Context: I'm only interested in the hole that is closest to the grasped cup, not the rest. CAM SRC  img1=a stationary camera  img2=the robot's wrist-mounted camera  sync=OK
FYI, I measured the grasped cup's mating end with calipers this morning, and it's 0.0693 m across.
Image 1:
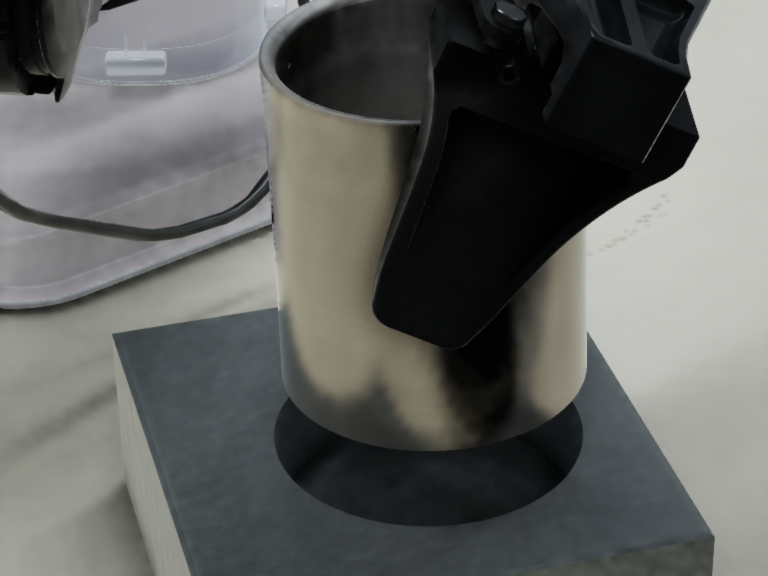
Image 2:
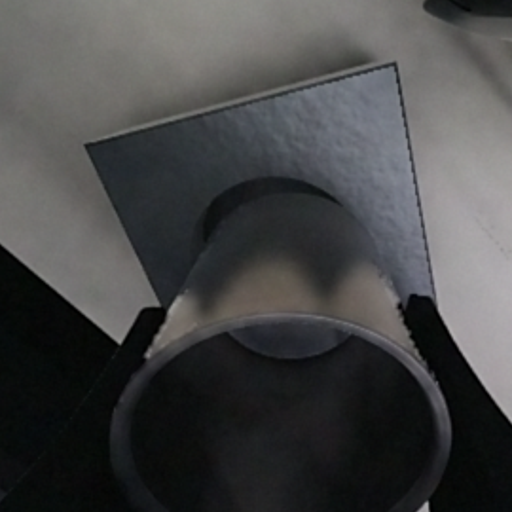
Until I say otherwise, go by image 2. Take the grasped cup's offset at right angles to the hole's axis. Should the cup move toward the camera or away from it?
toward

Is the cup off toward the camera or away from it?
away

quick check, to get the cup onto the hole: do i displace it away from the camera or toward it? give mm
toward the camera, 1 mm

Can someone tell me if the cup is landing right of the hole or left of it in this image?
It's landing right of it.

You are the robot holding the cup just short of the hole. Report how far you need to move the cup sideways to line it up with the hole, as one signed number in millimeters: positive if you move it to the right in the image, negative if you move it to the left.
-7 mm
